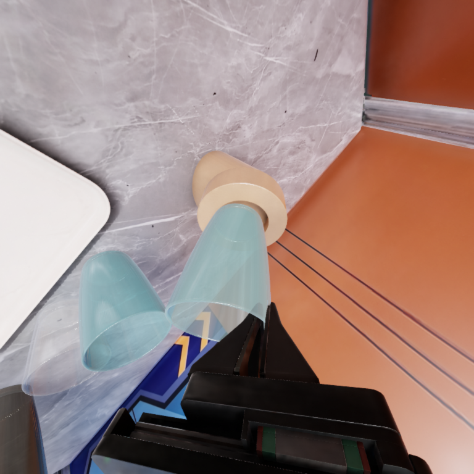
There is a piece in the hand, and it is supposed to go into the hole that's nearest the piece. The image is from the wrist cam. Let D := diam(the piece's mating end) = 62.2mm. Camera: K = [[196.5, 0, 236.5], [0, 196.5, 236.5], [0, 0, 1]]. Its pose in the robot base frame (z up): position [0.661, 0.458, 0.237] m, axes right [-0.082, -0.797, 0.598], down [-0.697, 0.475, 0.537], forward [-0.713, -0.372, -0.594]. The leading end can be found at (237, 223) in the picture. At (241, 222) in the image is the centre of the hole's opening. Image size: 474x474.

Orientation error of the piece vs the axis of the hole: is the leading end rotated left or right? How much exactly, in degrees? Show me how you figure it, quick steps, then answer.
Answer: Leading end at (237, 223)
50 mm back along its center line: (230, 257)
If it were straight, that would be at (233, 257)
The difference has a component of 3.0 px left
At about 1.03 px/mm, that's 3.0 / 1.03 = 2.9 mm
Its back end leans asin(2.9 / 50) = 3° that way, so its leading end points right
Answer: 3° right
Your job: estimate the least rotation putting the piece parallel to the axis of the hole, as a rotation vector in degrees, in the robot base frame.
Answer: [3, 0, 0]
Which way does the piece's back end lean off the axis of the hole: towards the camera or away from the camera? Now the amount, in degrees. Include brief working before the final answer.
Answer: If it were straight, the piece would be seen about 42° from end-on
It's seen about 43° from end-on
Its back end leans 43 - 42 = 1° away from the camera, so its leading end points towards the camera
Answer: 1° away
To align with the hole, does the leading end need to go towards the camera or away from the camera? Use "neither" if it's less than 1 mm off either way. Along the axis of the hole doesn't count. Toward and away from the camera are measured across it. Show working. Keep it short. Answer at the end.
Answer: Leading end at (237, 223), hole at (241, 222)
Gap along the axis ≈ 9.4 mm
Pushed straight in, it lands at (238, 217)
Its miss has a component of 4.8 px towards the camera
Scale that way ≈ 0.63 px/mm
Offset = 4.8 / 0.63 = 7.6 mm
Answer: Away
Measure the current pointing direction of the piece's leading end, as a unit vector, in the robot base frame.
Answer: [0.00, -0.71, -0.71]
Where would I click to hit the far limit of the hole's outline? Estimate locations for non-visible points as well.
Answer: (239, 241)
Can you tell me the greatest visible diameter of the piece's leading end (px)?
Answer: 49
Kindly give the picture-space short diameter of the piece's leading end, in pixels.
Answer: 36
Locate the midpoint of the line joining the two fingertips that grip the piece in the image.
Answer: (267, 309)
